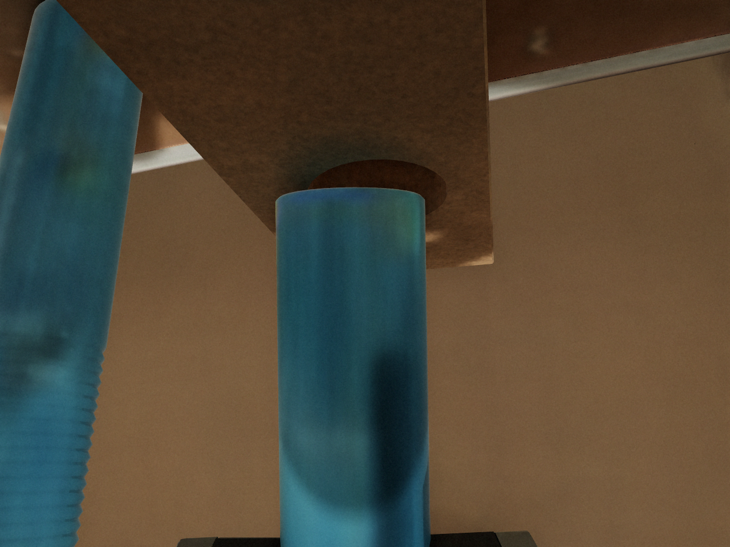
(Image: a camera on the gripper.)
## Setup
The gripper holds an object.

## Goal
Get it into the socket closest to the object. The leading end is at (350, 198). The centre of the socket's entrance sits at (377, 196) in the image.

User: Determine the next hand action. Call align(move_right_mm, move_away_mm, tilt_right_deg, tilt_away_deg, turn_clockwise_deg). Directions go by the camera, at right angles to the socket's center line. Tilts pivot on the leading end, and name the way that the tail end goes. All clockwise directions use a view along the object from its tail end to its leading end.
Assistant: align(4.0, 6.7, 0, -19, 0)
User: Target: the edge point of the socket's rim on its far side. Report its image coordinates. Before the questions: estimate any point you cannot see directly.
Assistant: (376, 225)
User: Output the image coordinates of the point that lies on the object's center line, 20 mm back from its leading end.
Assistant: (352, 341)
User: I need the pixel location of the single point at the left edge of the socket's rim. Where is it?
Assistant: (307, 196)
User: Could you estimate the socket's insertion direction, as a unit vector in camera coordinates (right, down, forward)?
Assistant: [-0.01, -0.94, 0.34]
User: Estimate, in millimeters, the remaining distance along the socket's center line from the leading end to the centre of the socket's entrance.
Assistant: 3.8 mm
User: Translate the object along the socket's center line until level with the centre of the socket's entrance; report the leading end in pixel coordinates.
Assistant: (350, 174)
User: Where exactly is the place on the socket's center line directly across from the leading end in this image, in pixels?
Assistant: (377, 218)
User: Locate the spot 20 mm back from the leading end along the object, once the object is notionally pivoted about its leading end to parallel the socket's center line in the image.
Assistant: (350, 338)
